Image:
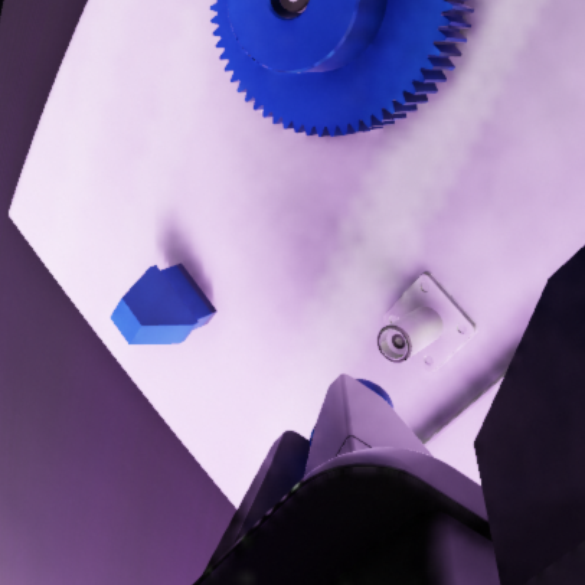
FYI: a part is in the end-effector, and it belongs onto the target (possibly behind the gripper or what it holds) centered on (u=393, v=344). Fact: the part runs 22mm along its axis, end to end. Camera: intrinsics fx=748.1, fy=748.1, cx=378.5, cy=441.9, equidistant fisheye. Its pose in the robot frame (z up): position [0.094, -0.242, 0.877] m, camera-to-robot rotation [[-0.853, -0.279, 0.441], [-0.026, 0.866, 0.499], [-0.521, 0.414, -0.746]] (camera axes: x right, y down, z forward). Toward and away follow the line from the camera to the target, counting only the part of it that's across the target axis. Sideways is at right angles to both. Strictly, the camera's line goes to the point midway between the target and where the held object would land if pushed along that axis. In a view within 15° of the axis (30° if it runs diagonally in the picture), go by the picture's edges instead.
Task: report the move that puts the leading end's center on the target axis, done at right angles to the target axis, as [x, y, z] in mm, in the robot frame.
[0.6, -9.3, 0.0]
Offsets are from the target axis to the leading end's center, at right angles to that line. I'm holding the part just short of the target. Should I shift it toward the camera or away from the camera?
I should shift it toward the camera.
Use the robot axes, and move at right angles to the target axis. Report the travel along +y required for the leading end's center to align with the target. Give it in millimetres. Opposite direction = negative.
-9.3
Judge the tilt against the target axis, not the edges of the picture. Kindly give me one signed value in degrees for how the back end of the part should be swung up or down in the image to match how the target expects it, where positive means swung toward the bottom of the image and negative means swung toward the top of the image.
-14.4°
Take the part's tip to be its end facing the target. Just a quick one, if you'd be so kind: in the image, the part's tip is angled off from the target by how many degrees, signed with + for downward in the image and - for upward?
-14.4°
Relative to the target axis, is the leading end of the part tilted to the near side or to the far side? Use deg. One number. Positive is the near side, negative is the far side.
-17.6
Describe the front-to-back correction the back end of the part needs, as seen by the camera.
Leaning away from the camera
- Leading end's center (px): (359,410)
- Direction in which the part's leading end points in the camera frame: [0.15, -0.48, 0.86]
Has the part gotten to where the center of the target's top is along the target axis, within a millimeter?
No
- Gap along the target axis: 14.0 mm
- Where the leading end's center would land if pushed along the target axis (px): (394,385)
